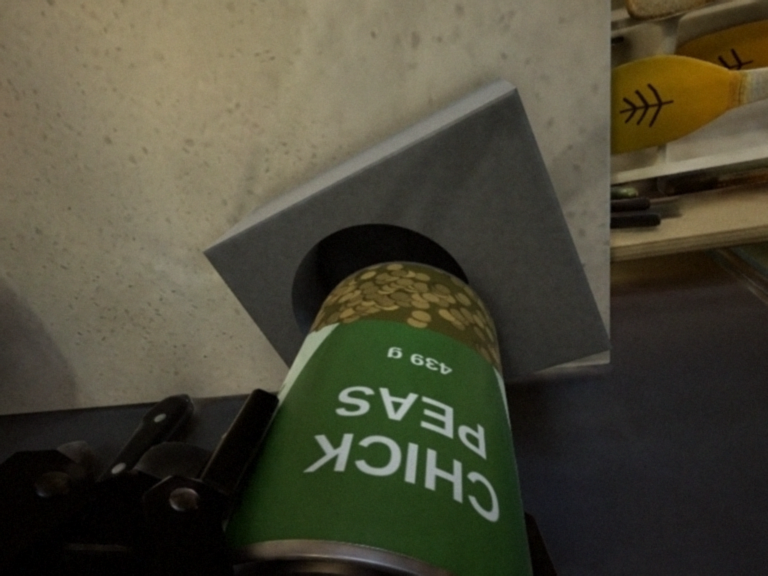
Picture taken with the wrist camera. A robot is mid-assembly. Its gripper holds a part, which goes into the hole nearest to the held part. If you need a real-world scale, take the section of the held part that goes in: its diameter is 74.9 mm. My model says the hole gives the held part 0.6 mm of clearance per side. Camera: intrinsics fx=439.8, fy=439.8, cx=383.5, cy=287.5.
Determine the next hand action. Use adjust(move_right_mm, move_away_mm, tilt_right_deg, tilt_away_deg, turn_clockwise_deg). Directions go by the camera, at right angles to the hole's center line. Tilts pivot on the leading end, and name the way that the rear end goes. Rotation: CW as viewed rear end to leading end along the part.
adjust(-12.5, -10.5, 0, 0, 0)
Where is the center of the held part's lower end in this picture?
(404, 341)
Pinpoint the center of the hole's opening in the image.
(380, 310)
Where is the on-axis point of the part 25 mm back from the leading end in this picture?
(398, 380)
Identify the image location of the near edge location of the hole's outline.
(397, 225)
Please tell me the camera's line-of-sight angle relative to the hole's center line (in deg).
33
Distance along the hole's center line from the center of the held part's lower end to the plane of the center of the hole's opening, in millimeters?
2.9 mm
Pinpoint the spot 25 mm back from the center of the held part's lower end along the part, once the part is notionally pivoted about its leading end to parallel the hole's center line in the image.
(398, 380)
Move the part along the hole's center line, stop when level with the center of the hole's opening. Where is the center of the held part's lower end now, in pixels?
(405, 337)
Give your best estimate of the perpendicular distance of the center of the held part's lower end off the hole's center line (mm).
16.3
